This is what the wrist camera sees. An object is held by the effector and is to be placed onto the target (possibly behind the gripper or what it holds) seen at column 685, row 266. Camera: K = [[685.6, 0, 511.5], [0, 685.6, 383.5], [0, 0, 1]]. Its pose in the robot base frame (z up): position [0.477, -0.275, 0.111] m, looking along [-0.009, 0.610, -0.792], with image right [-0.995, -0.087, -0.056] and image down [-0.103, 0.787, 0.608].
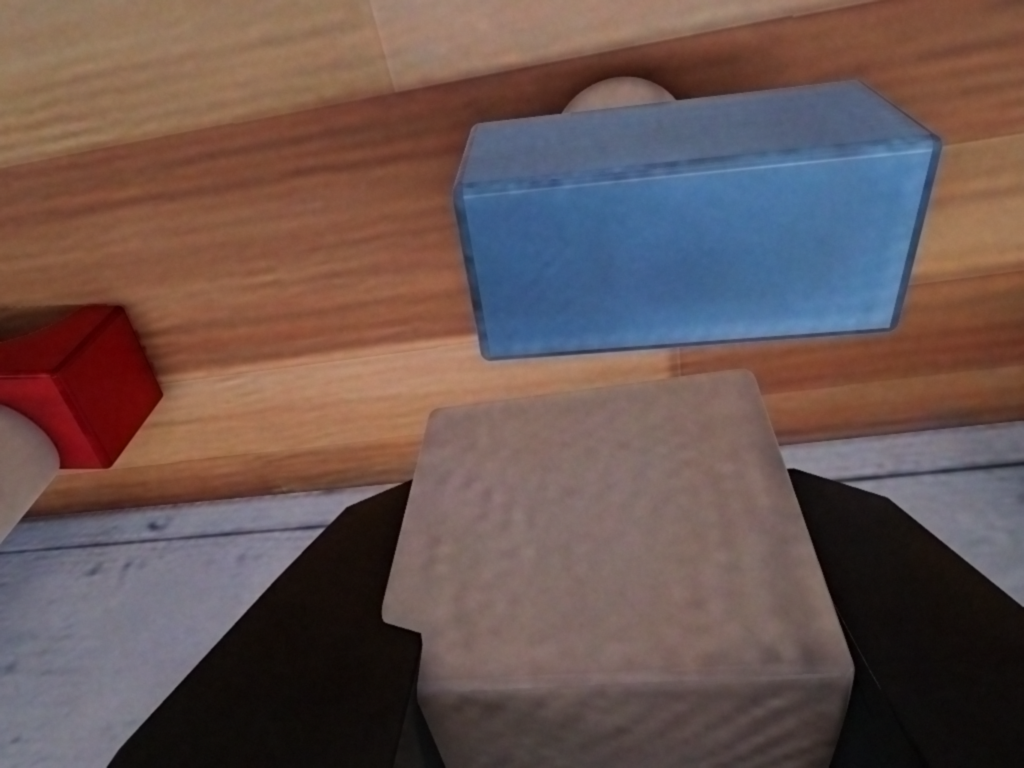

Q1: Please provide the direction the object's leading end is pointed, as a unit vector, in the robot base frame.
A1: [-0.01, -0.02, -1.00]

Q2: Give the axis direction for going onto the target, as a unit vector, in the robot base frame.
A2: [0.00, 0.00, -1.00]

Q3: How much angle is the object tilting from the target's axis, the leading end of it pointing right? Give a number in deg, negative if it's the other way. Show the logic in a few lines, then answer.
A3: Leading end at (604, 493)
20 mm back along its center line: (614, 677)
If it were straight, that would be at (617, 674)
The difference has a component of 4.0 px left
At about 12.25 px/mm, that's 4.0 / 12.25 = 0.3 mm
Its rear end leans asin(0.3 / 20) = 1° that way, so its leading end points right
=> 1

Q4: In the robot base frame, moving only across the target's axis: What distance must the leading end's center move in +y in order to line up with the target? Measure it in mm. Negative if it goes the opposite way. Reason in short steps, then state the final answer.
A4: Move right ≈ 13.7 mm, along [-0.94, -0.34, 0.00]
Move away from the camera ≈ -5.6 mm, along [-0.34, 0.94, 0.00]
y: 13.7 × -0.34 + -5.6 × 0.94 = -9.9 mm
=> -9.9

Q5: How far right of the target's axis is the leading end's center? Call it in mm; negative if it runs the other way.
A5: -13.7

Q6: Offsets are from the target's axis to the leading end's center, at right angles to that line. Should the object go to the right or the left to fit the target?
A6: It should go to the right.

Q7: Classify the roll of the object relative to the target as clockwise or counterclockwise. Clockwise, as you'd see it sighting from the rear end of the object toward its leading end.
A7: Counterclockwise

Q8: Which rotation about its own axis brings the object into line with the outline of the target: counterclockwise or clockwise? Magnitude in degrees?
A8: Clockwise, 5°

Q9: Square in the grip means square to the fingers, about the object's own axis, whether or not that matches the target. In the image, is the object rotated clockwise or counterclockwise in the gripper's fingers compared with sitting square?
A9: counterclockwise

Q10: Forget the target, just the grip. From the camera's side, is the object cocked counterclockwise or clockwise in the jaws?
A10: counterclockwise

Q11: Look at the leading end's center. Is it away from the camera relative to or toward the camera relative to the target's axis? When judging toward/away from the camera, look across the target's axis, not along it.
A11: Away

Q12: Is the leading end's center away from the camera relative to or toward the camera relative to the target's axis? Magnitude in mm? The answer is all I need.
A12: Away, 5.6 mm

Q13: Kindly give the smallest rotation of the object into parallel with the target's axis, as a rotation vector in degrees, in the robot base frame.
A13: [1, -1, 0]

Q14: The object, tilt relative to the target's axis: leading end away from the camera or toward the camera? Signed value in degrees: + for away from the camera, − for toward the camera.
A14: -1

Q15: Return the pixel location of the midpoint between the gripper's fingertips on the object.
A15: (609, 561)

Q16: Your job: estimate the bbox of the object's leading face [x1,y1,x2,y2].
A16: [427, 362, 754, 588]

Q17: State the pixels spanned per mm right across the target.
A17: 7.7

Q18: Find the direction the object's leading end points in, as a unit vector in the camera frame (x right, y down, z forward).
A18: [0.07, -0.62, 0.78]

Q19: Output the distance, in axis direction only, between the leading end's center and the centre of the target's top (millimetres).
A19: 34.0 mm

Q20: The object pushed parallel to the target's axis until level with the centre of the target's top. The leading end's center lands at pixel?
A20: (592, 319)

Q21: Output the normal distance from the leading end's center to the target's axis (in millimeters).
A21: 14.8 mm
